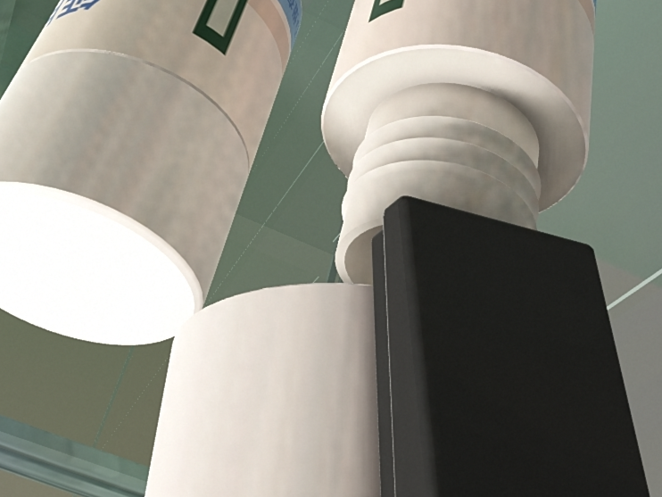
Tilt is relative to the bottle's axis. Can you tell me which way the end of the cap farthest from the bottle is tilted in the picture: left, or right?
Right
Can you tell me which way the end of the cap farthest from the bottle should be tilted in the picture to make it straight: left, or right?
Left
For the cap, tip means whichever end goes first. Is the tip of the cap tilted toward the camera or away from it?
toward
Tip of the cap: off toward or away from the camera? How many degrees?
Toward, 5°
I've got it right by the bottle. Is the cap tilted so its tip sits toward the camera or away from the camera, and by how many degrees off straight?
Tip toward the camera, 5°
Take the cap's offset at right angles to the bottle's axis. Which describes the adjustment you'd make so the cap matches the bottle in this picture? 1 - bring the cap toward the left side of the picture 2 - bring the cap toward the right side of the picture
2
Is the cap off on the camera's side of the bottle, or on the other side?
the camera's side
